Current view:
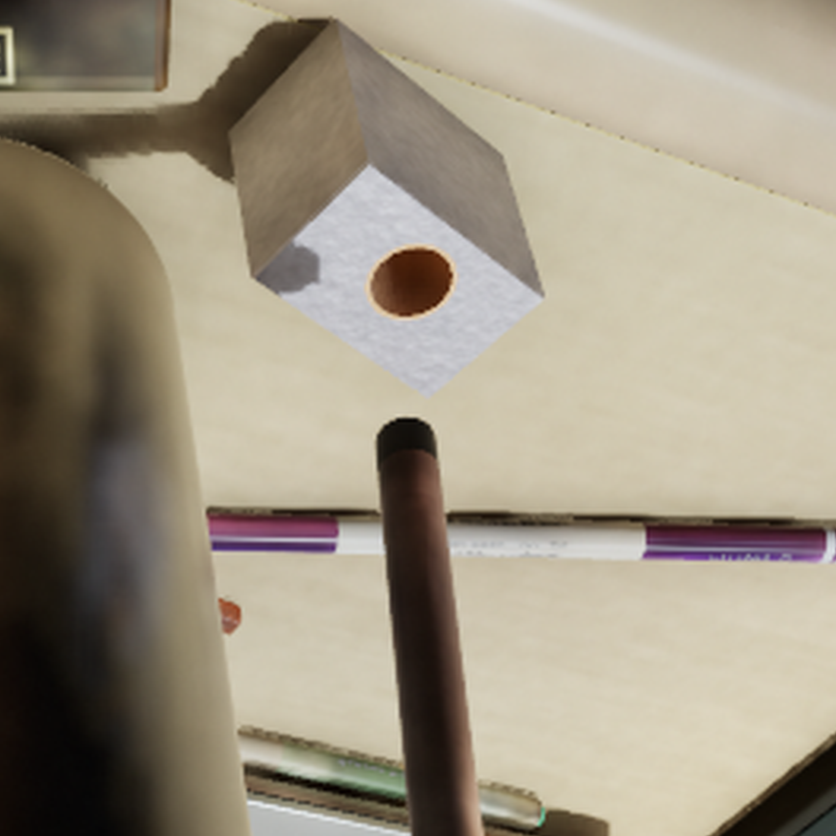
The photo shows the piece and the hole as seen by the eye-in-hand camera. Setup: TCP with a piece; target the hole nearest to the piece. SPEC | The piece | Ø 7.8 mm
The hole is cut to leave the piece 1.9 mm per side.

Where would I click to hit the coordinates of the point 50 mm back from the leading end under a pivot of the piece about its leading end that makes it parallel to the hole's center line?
[468, 737]

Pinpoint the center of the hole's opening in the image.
[411, 282]

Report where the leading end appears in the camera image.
[404, 435]

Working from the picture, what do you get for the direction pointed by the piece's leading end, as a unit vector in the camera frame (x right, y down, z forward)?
[-0.01, -0.81, 0.58]

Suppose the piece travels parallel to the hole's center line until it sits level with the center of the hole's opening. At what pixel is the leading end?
[368, 262]

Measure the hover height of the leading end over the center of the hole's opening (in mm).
35.6 mm

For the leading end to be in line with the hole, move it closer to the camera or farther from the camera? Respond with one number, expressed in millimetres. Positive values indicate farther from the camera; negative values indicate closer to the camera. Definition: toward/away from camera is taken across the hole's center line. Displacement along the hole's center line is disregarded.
5.3

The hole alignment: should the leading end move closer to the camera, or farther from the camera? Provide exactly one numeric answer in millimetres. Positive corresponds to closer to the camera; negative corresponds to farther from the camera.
-5.3

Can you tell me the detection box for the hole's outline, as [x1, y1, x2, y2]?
[370, 247, 452, 316]

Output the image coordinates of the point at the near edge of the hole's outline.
[404, 249]

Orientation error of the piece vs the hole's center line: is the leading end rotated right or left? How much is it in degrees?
right, 4.1°

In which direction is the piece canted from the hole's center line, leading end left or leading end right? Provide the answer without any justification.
right

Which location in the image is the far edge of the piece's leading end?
[409, 457]

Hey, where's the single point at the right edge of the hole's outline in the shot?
[452, 271]
